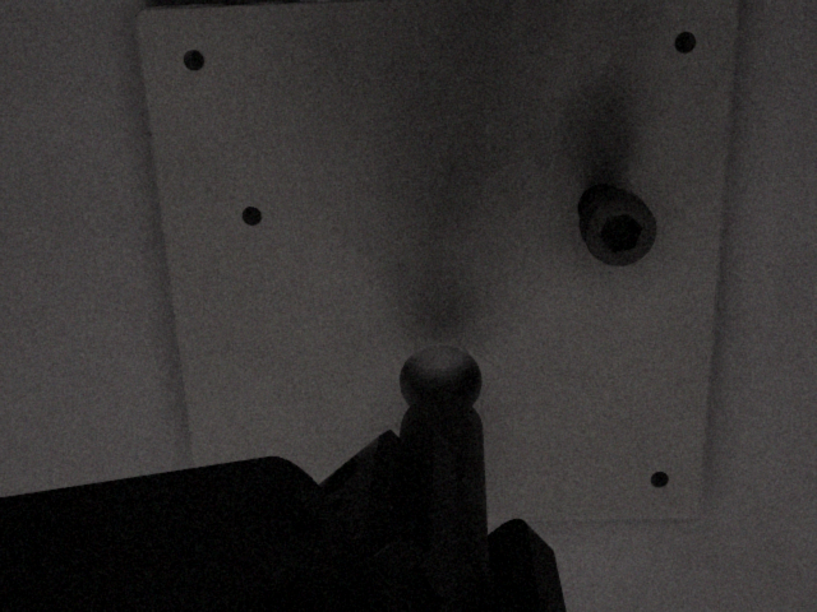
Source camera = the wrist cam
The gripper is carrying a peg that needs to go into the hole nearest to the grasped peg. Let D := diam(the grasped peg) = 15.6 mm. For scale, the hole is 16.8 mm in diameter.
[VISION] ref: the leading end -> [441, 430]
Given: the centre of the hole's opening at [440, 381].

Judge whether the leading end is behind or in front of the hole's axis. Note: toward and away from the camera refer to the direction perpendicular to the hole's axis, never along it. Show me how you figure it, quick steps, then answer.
Leading end at [441, 430], hole at [440, 381]
Gap along the axis ≈ 18.5 mm
Pushed straight in, it lands at [442, 389]
Its miss has a component of 7.1 px away from the viewer
Scale that way ≈ 4.41 px/mm
Offset = 7.1 / 4.41 = 1.6 mm
So: Behind
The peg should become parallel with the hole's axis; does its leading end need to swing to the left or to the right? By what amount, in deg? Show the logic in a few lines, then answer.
Leading end at [441, 430]
10 mm back along its center line: [440, 456]
If it were straight, that would be at [441, 455]
The difference has a component of 0.9 px to the left
At about 5.6 px/mm, that's 0.9 / 5.6 = 0.2 mm
Its back end leans asin(0.2 / 10) = 1° that way, so its leading end points to the right
So: Left, 1°
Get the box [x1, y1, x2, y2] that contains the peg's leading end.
[400, 393, 482, 466]
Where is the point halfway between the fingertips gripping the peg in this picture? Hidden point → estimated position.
[441, 546]
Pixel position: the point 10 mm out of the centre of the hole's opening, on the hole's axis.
[440, 402]
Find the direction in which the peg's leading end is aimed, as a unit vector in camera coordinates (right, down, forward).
[0.05, -0.35, 0.93]
